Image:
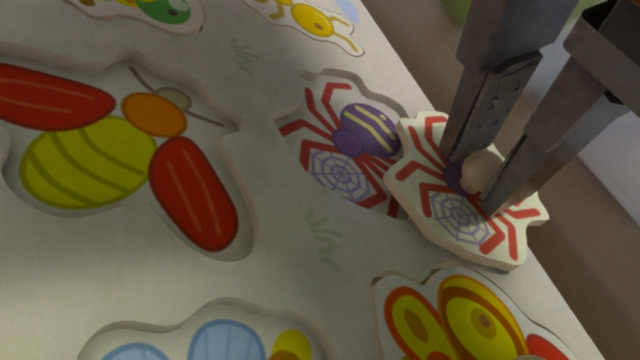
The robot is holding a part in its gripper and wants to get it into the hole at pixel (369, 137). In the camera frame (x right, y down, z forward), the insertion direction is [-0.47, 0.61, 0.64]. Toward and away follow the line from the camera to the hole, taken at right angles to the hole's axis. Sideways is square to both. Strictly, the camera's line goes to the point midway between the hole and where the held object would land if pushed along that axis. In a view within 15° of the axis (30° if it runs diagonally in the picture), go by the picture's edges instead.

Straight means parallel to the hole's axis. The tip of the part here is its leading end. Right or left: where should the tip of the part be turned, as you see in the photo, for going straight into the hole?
left

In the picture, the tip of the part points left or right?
right

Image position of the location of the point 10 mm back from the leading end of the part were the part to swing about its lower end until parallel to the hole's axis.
(486, 167)

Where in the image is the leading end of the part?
(465, 186)

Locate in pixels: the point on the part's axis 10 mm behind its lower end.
(485, 167)

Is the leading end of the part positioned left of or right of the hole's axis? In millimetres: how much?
32.6 mm right

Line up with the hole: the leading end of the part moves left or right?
Left

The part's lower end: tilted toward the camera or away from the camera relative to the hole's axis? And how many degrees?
3° away

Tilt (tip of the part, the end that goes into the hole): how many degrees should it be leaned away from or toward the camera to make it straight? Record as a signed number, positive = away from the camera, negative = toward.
-3°

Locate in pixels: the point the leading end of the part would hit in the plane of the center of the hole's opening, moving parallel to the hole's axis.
(460, 190)
